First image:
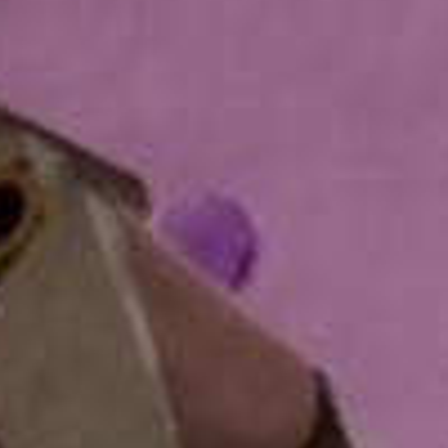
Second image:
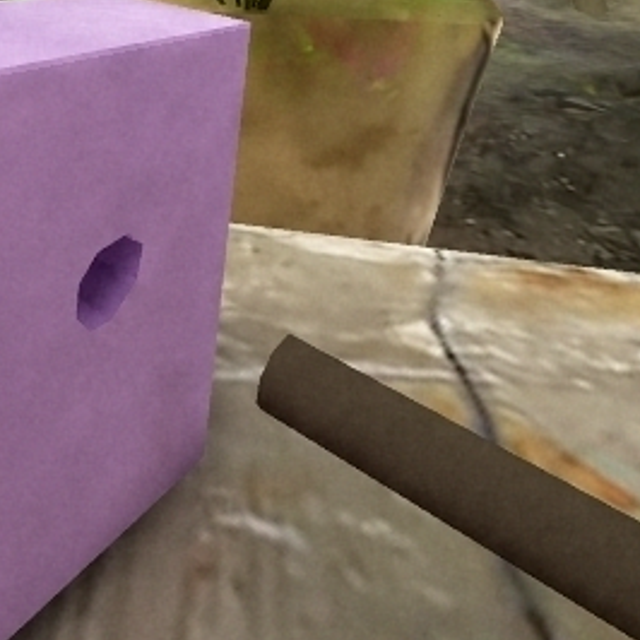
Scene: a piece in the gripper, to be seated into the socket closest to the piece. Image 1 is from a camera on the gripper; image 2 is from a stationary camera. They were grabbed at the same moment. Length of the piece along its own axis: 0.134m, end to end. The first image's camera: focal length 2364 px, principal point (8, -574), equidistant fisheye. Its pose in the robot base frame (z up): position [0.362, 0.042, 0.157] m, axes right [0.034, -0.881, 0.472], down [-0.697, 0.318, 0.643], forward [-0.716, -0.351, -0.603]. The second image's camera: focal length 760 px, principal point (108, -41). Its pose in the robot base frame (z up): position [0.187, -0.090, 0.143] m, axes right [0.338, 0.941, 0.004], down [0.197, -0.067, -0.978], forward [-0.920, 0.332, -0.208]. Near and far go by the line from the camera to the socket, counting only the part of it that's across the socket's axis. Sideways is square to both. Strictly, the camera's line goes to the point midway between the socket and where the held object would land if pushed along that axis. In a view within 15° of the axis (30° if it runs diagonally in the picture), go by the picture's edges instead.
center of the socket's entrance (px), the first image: (196, 254)
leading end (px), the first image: (107, 216)
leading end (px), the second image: (276, 370)
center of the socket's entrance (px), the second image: (111, 280)
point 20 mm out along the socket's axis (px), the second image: (205, 333)
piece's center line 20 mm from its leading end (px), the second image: (413, 449)
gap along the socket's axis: 32.4 mm
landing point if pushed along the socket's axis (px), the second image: (111, 279)
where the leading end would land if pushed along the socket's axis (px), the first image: (195, 257)
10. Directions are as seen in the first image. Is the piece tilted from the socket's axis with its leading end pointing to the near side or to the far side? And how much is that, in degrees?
3.4° to the near side
